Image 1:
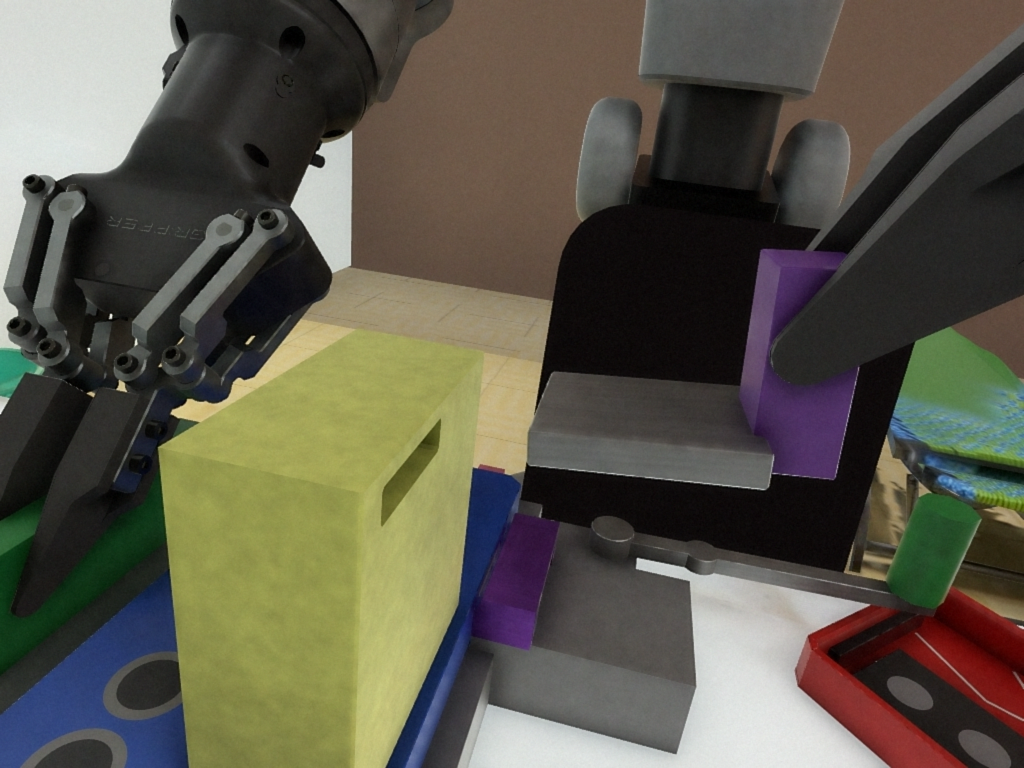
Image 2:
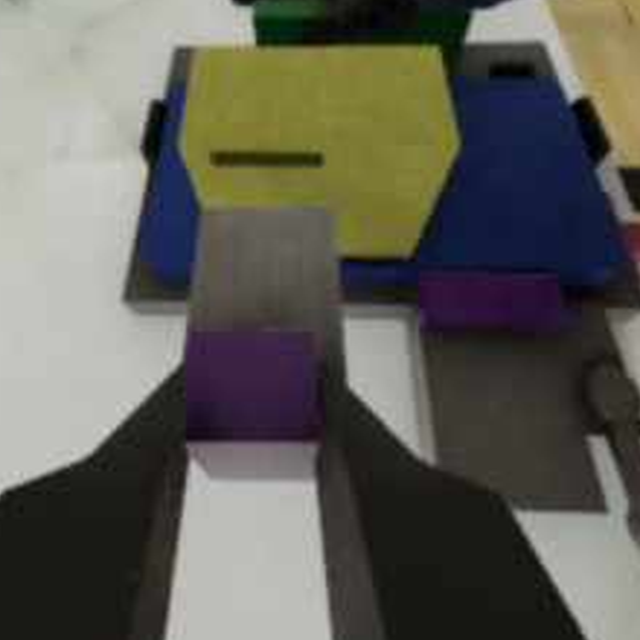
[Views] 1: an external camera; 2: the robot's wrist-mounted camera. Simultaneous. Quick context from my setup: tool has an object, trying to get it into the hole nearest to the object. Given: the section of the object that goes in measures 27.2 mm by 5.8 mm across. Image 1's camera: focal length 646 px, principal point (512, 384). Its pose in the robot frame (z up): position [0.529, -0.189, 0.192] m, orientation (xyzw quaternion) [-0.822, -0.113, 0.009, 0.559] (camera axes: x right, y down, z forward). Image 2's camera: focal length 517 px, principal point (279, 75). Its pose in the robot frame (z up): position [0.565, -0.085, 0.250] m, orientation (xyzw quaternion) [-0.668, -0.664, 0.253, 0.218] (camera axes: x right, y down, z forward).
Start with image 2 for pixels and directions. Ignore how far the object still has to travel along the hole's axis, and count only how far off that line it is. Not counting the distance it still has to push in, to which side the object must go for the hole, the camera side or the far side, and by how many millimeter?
To the far side, 13.8 mm.
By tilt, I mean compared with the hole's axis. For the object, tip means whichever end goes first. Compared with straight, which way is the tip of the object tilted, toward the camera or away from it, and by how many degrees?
Away from the camera, 5.8°
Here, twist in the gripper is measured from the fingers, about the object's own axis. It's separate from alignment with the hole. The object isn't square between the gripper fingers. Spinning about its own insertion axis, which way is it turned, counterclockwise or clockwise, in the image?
counterclockwise
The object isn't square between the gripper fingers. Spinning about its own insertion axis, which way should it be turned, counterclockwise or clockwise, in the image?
clockwise
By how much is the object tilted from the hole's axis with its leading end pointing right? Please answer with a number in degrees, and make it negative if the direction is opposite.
-1.0
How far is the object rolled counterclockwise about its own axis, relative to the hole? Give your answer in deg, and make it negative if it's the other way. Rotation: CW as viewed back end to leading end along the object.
0.0
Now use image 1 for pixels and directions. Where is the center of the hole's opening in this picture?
(414, 467)
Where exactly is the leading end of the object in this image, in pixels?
(540, 413)
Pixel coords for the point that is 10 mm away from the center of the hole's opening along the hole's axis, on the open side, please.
(469, 478)
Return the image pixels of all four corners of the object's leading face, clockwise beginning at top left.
(551, 370), (550, 399), (525, 466), (526, 430)
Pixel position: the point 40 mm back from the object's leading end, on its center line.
(797, 436)
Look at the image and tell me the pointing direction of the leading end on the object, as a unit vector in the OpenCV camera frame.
[-0.98, -0.08, 0.17]
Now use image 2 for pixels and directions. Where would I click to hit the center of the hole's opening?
(266, 159)
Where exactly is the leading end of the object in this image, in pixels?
(268, 212)
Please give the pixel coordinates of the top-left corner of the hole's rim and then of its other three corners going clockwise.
(208, 152), (323, 152), (323, 167), (212, 166)
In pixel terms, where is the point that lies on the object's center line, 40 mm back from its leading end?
(262, 445)
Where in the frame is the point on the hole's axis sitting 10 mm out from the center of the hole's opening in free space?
(264, 196)
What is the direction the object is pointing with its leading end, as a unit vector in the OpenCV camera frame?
[0.01, -0.71, 0.70]
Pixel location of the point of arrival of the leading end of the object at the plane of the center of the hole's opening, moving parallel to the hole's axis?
(272, 130)
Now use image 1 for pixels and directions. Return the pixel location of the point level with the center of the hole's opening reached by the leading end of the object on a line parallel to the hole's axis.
(423, 390)
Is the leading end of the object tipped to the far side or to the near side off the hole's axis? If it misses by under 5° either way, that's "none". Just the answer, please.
none
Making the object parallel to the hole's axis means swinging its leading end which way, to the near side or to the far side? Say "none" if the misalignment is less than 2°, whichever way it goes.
none
